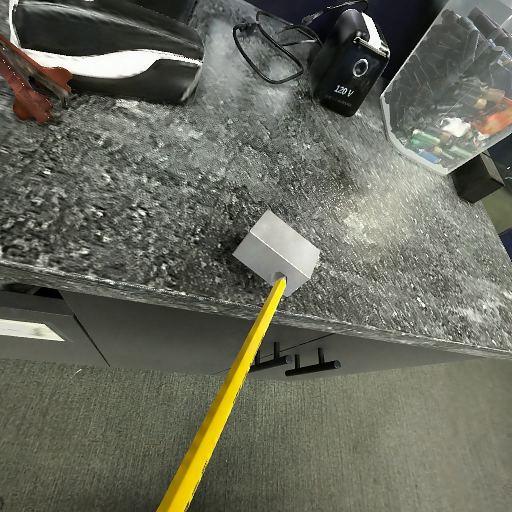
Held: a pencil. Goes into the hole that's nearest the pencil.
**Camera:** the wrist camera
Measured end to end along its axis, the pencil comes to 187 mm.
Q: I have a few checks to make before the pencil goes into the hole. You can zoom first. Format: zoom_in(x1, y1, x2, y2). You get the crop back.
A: zoom_in(240, 220, 340, 320)
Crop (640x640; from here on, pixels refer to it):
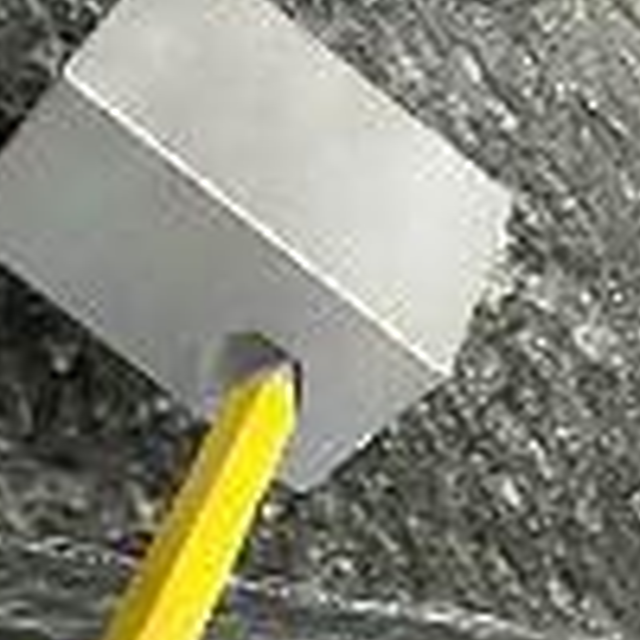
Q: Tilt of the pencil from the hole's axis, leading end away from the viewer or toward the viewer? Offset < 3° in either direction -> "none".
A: Away
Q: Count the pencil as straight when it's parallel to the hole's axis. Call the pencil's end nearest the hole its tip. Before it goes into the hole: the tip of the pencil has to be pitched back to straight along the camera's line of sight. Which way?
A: Toward the lens
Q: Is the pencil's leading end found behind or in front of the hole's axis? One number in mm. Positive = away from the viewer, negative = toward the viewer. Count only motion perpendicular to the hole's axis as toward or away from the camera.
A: -6
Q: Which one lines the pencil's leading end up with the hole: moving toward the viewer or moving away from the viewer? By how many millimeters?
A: Away, 6 mm
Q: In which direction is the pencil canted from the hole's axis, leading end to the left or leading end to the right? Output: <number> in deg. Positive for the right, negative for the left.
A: 0
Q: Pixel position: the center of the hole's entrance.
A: (250, 376)
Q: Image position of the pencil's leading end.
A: (285, 360)
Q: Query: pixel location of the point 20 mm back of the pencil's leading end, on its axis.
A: (240, 454)
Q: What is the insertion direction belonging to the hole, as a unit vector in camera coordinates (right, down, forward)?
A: [0.38, -0.55, 0.75]
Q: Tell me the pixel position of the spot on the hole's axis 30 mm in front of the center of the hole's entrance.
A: (158, 555)
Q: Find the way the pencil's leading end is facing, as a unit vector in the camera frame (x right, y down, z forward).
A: [0.32, -0.41, 0.85]
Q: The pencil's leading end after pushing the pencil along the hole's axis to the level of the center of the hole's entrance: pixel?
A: (290, 350)
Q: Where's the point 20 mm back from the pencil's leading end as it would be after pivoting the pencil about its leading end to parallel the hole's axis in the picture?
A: (227, 477)
